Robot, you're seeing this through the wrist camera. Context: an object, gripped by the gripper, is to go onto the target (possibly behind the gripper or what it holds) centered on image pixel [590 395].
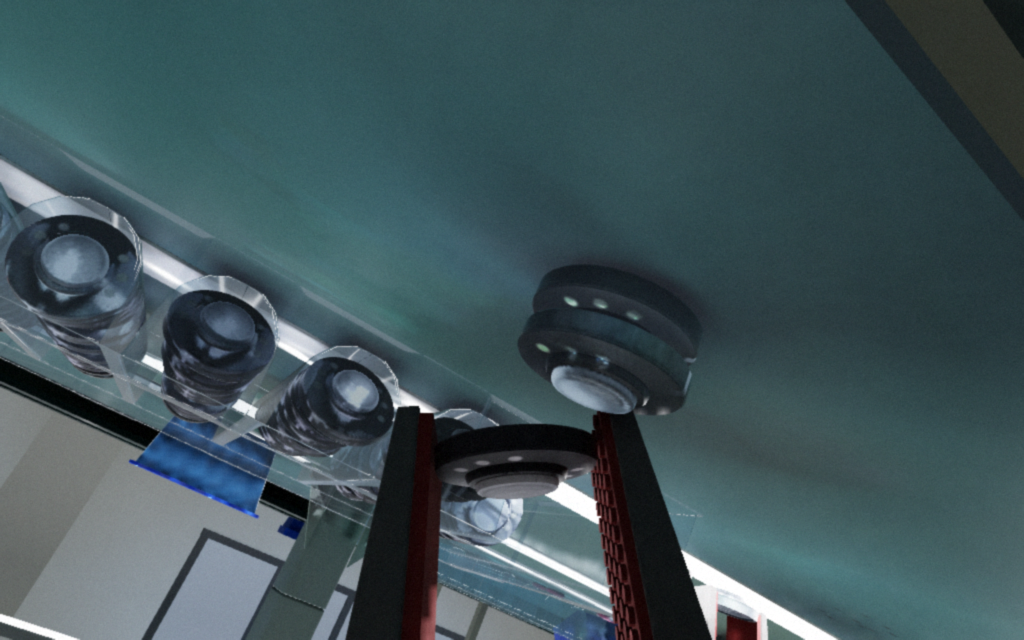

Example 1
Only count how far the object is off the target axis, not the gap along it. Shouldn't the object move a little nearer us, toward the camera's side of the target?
Yes

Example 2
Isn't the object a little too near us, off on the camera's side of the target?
No

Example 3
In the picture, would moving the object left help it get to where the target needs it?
No

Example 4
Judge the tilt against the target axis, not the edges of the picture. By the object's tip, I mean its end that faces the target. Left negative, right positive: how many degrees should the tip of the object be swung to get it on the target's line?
25°

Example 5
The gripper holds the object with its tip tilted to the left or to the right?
The tip is tilted to the left.

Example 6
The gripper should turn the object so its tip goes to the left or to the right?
So the tip goes to the right.

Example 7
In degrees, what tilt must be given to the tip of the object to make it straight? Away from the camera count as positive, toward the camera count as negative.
-2°

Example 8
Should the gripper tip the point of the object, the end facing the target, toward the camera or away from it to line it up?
Toward the camera

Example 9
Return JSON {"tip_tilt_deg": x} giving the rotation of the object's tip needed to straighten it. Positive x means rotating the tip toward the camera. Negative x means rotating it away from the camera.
{"tip_tilt_deg": 2}
